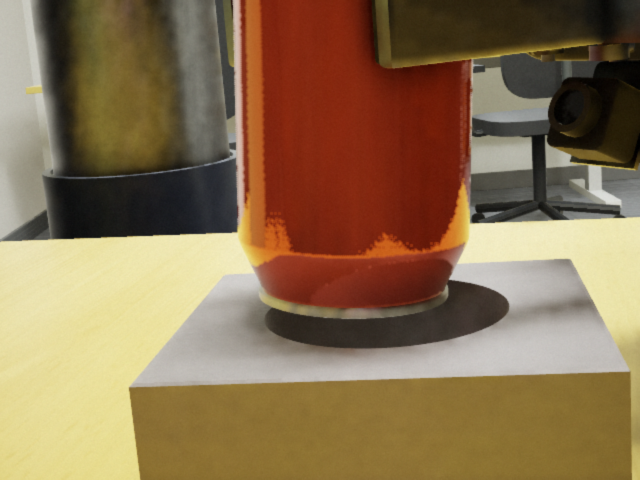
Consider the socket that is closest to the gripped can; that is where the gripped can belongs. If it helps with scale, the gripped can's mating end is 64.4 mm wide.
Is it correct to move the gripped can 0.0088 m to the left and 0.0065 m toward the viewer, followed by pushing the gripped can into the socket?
Not yet. That move goes the wrong way. Tilt the gripped can's top 4° to the left, pivoting on its bottom. Shift the gripped can 0.0088 m to the right and 0.0065 m toward the viewer. Then guide it straight in.
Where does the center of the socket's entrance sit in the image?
[385, 309]
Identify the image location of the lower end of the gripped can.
[353, 294]
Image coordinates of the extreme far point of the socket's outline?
[381, 278]
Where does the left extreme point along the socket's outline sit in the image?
[264, 317]
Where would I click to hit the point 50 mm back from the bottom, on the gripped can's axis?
[352, 117]
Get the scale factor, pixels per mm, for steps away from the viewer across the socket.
1.0
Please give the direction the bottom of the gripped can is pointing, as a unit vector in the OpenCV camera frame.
[0.01, 0.98, 0.18]
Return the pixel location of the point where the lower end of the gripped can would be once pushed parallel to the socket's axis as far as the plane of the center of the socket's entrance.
[354, 304]
